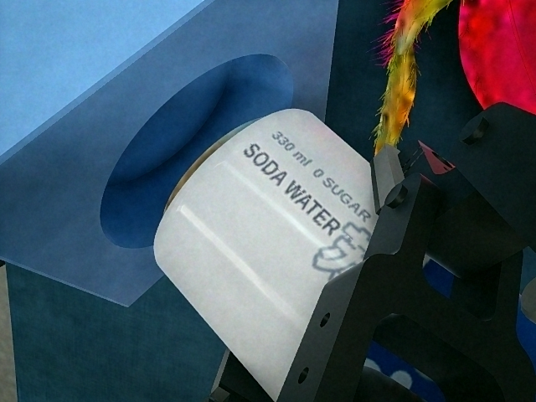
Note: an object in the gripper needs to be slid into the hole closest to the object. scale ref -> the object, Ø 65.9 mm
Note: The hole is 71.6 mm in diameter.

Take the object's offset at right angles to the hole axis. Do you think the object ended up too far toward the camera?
No
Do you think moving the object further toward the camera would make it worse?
No
